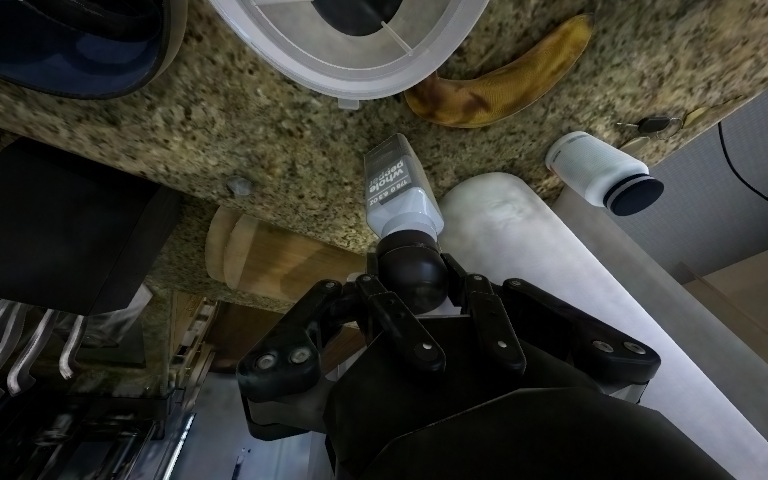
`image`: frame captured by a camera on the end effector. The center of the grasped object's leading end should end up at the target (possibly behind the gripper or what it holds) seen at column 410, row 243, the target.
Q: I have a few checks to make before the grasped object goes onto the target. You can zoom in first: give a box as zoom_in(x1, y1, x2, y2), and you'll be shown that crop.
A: zoom_in(340, 200, 460, 320)
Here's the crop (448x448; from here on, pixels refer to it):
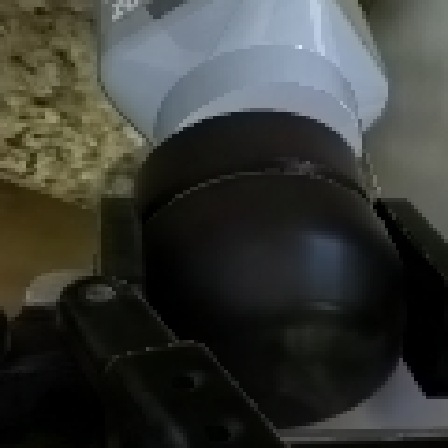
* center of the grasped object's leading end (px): (245,190)
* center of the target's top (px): (263,162)
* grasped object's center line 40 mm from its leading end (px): (274,365)
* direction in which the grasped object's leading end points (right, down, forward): [-0.06, -0.73, 0.68]
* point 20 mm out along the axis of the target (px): (280,237)
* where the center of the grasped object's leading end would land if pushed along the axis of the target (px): (243,177)

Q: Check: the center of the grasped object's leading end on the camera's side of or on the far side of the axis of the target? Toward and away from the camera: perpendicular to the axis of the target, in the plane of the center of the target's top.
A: far side

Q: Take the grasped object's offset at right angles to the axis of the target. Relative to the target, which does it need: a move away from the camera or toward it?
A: toward

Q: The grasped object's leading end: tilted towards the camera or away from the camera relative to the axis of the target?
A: towards
